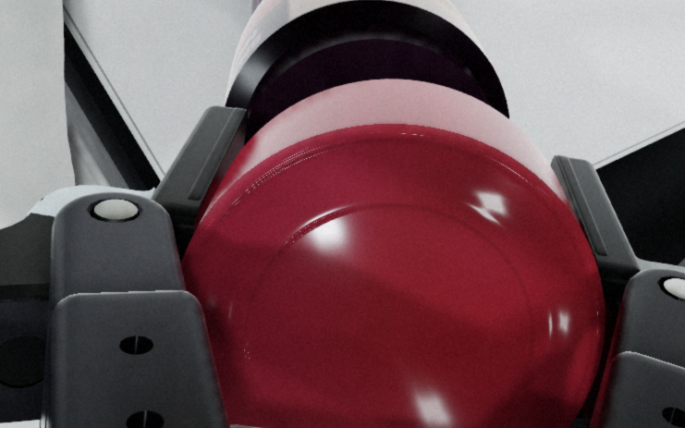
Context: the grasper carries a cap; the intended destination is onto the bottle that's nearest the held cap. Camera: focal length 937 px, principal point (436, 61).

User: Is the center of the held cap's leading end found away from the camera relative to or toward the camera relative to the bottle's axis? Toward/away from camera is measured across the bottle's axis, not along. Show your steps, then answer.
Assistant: Leading end at (391, 254), bottle at (373, 167)
Gap along the axis ≈ 22.7 mm
Pushed straight on, it lands at (378, 186)
Its miss has a component of 19.5 px away from the camera
Scale that way ≈ 5.79 px/mm
Offset = 19.5 / 5.79 = 3.4 mm
So: away
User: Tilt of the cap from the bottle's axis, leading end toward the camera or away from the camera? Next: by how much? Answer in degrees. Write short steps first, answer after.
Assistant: If it were straight, the cap would be seen about 29° from end-on
It's seen about 25° from end-on
Its tail end leans 29 - 25 = 4° toward the camera, so its leading end points away from the camera
So: 4° away
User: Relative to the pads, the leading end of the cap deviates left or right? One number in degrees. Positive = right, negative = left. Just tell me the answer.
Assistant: 0
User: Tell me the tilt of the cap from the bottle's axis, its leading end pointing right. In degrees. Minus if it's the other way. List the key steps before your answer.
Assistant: Leading end at (391, 254)
20 mm back along its center line: (390, 329)
If it were straight, that would be at (406, 337)
The difference has a component of 14.6 px left
At about 8.68 px/mm, that's 14.6 / 8.68 = 1.7 mm
Its tail end leans asin(1.7 / 20) = 5° that way, so its leading end points right
So: 5
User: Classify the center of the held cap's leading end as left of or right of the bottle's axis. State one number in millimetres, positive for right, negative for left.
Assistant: 0.3
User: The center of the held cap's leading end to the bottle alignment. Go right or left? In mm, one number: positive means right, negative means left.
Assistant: -0.3
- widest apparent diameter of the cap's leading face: 365 px
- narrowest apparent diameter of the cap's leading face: 336 px
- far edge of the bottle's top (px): (394, 284)
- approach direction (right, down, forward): [-0.13, -0.29, 0.95]
